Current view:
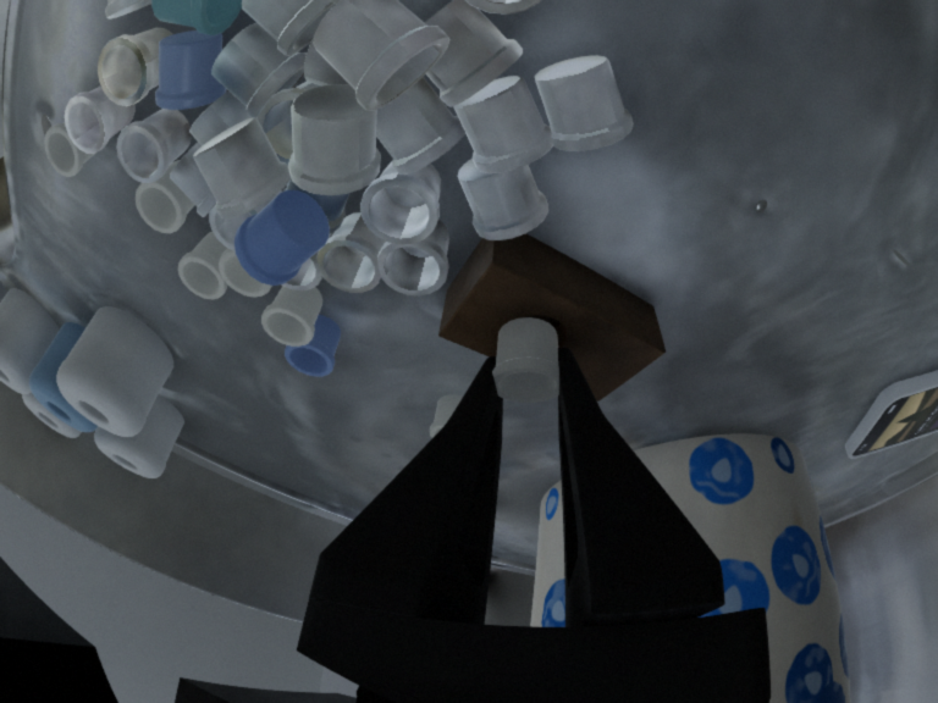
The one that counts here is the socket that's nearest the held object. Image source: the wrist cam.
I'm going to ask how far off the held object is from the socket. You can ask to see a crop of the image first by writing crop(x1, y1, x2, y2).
crop(420, 250, 590, 420)
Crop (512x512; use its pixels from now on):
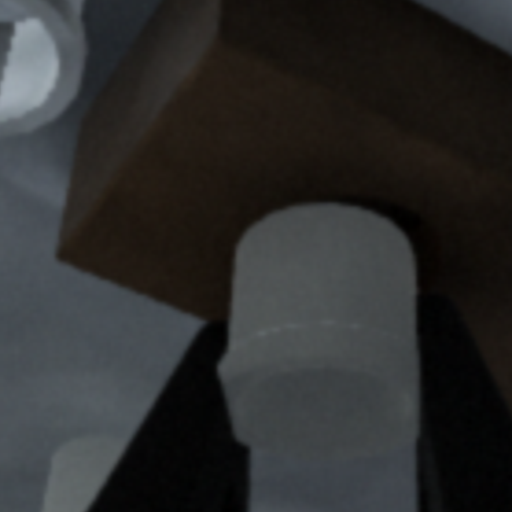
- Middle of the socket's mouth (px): [350, 261]
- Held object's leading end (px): [324, 254]
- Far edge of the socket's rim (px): [350, 321]
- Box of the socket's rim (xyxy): [259, 195, 442, 321]
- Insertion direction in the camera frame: [0.09, -0.76, 0.64]
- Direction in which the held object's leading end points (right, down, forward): [0.08, -0.84, 0.54]
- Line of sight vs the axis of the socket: 48°
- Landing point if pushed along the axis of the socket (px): [324, 235]
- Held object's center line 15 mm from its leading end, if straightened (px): [323, 382]
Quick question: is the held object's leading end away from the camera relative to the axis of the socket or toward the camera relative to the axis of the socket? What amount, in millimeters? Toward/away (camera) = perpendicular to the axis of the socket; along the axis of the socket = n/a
Toward, 4 mm
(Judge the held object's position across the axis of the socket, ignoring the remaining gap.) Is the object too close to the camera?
Yes.
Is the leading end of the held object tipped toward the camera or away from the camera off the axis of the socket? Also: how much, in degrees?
Toward, 7°
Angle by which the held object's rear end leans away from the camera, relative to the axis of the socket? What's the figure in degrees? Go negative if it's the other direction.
7
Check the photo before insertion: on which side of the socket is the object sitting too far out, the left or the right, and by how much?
The left, 3 mm
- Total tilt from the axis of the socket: 7°
